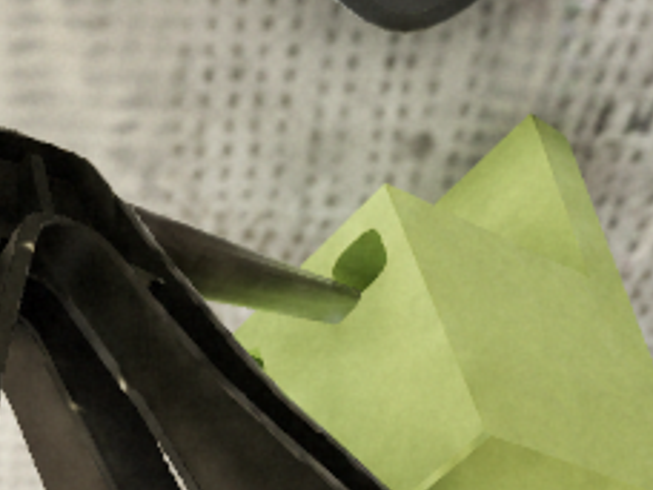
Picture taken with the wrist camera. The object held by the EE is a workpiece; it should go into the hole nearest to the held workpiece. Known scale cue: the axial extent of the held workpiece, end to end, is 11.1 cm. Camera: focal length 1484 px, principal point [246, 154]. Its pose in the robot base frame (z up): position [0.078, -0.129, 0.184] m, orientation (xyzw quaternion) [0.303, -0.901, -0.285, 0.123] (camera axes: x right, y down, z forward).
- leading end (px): [347, 307]
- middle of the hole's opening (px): [359, 265]
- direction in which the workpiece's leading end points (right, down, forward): [0.79, 0.27, 0.55]
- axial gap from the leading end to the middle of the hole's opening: 0.002 m
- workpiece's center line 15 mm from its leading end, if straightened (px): [246, 267]
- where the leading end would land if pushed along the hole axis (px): [362, 313]

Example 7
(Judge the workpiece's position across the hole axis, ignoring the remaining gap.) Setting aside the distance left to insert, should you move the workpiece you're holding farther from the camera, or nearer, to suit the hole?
Farther

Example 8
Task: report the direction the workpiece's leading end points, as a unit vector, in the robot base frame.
[-0.97, -0.07, -0.25]

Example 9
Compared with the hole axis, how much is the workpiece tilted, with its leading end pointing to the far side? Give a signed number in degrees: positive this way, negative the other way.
0

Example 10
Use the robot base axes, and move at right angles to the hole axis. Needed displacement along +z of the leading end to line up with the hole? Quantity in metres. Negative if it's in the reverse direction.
-0.006

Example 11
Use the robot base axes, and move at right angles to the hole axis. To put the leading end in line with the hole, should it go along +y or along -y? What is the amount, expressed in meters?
0.002 m -y

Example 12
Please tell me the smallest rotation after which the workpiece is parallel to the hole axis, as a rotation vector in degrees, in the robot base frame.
[1, 2, -4]

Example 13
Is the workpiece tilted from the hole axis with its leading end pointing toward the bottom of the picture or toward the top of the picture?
up

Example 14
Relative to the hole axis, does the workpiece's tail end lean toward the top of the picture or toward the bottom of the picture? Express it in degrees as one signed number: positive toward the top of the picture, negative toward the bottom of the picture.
-4
